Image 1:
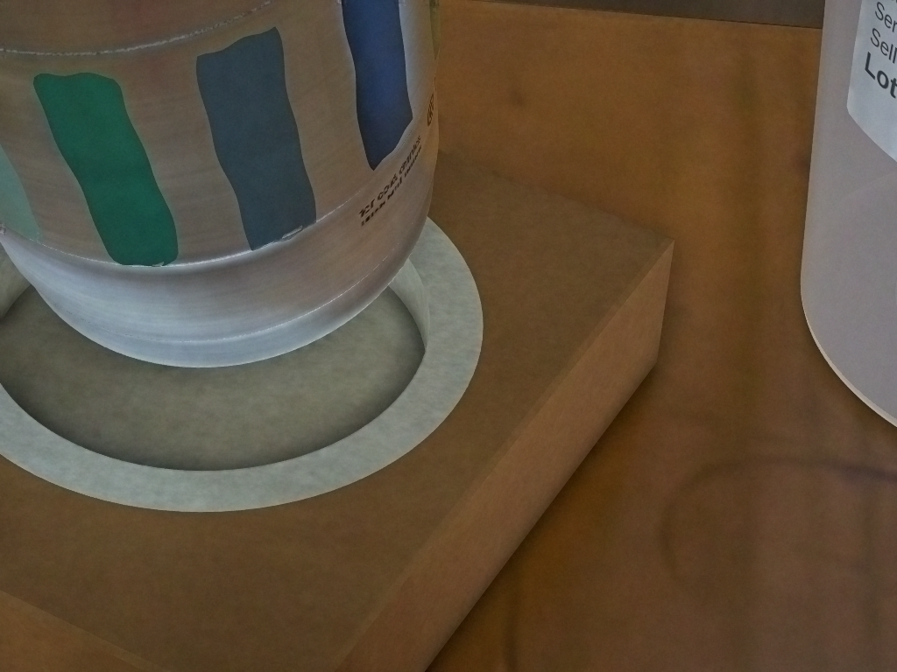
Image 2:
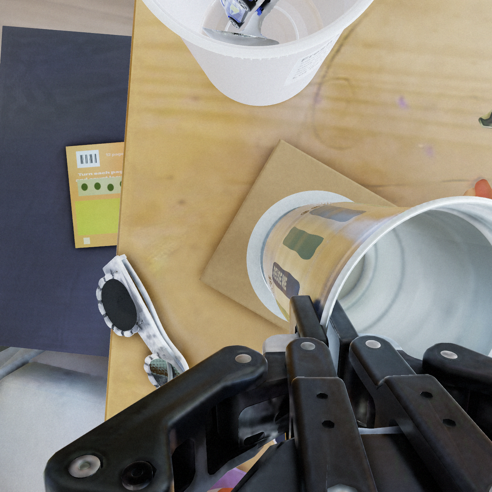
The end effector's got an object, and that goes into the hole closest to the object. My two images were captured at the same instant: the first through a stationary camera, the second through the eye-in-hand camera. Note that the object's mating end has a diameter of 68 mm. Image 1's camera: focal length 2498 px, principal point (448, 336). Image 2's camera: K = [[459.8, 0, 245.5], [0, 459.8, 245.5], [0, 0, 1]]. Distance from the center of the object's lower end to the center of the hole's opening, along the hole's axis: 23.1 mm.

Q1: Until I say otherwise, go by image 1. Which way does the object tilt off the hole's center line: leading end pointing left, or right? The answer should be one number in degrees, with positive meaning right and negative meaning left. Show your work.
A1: Leading end at (224, 192)
30 mm back along its center line: (188, 71)
If it were straight, that would be at (223, 32)
The difference has a component of 34.6 px left
At about 6.88 px/mm, that's 34.6 / 6.88 = 5.0 mm
Its back end leans asin(5.0 / 30) = 10° that way, so its leading end points right
=> +10
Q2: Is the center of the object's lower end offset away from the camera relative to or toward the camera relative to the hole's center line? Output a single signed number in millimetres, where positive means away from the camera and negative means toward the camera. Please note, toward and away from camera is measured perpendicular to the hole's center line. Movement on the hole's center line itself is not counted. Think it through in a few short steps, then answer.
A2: Leading end at (224, 192), hole at (207, 313)
Gap along the axis ≈ 23.1 mm
Pushed straight in, it lands at (225, 303)
Its miss has a component of 9.4 px away from the camera
Scale that way ≈ 4.1 px/mm
Offset = 9.4 / 4.1 = 2.3 mm
=> +2.3
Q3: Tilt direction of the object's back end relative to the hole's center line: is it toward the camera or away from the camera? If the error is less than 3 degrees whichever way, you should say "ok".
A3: toward
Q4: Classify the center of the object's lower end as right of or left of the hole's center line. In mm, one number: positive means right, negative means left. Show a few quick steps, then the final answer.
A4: Leading end at (224, 192), hole at (207, 313)
Gap along the axis ≈ 23.1 mm
Pushed straight in, it lands at (225, 303)
Its miss has a component of 17.8 px right
Scale that way ≈ 6.25 px/mm
Offset = 17.8 / 6.25 = 2.8 mm
=> +2.8
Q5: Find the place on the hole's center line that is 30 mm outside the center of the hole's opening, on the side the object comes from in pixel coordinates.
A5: (205, 166)
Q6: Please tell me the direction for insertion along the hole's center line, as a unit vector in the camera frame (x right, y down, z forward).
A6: [-0.05, 0.74, 0.67]
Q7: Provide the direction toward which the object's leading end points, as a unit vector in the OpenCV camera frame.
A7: [0.10, 0.53, 0.84]
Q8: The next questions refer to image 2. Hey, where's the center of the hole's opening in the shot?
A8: (315, 259)
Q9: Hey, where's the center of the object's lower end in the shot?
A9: (315, 257)
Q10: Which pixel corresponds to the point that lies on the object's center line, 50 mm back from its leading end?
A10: (353, 280)
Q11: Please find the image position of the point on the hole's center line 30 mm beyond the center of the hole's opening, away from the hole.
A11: (320, 263)
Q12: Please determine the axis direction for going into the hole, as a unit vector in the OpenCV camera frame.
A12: [0.04, -0.05, 1.00]
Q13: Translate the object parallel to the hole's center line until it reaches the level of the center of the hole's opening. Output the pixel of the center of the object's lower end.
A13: (311, 255)
